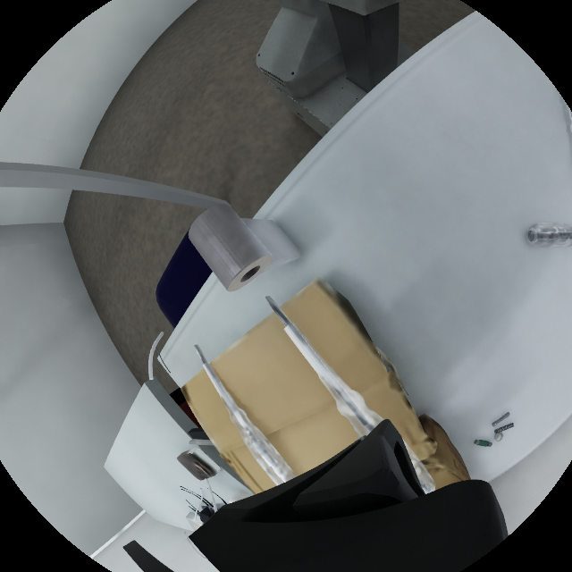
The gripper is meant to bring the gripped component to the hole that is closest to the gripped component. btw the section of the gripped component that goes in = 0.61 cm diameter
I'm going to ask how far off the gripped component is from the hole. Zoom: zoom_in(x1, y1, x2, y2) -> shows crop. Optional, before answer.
zoom_in(220, 230, 340, 350)
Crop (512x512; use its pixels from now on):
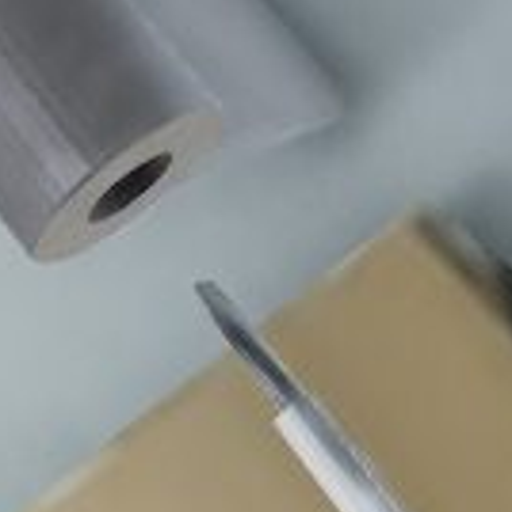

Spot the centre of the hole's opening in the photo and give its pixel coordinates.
(130, 187)

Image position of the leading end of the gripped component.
(203, 283)

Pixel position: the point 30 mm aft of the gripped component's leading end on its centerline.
(371, 502)

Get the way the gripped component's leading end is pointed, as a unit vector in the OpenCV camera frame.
[-0.60, -0.77, 0.23]

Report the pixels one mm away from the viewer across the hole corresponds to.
2.1

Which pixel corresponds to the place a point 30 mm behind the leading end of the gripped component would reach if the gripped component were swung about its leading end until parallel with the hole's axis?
(378, 493)

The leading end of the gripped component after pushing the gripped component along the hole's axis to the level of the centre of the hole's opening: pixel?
(127, 190)

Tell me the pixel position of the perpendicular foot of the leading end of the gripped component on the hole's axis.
(206, 280)

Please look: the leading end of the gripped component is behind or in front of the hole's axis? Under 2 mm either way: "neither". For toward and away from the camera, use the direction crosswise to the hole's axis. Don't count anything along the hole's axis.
neither

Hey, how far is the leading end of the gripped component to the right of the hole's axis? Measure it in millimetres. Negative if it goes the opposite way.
-0.5

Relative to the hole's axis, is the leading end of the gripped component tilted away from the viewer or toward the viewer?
Away

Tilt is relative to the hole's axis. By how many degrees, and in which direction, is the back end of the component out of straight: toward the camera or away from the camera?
7°, toward the camera
